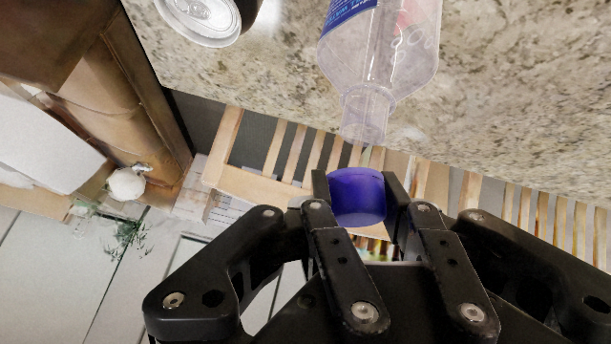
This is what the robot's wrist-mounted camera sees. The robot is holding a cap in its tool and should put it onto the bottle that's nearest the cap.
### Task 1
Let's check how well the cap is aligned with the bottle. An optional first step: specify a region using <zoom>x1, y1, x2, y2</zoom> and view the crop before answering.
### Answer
<zoom>270, 50, 450, 230</zoom>
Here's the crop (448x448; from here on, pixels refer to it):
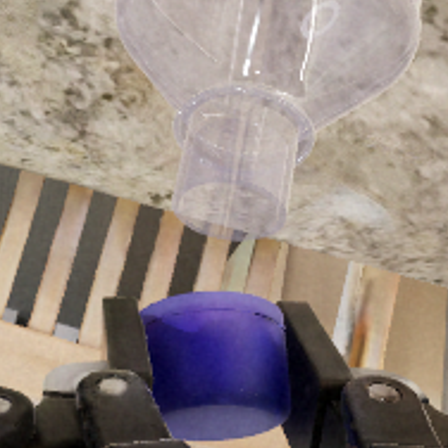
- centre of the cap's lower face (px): (206, 322)
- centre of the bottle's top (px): (228, 211)
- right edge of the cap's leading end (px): (281, 321)
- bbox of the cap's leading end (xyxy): [131, 289, 282, 350]
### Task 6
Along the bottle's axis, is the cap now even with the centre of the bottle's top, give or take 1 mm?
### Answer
no
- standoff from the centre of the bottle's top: 26.5 mm
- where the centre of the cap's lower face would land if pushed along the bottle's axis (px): (226, 215)
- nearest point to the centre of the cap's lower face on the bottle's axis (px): (207, 319)
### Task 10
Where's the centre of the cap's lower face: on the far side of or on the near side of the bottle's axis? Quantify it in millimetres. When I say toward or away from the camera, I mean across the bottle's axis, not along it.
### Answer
2.0 mm to the far side
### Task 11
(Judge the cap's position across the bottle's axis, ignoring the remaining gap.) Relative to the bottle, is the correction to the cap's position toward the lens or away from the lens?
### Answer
Toward the lens
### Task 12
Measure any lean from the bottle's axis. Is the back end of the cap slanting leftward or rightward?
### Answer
It slants rightward.
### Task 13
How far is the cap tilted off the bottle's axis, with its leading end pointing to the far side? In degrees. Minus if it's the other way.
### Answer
0.5
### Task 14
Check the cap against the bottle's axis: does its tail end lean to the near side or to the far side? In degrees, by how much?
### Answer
0.5 degrees to the near side
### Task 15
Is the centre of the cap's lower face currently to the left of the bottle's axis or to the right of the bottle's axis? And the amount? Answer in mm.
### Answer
0.2 mm left
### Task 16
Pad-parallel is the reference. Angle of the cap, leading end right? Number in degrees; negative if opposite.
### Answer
-0.1
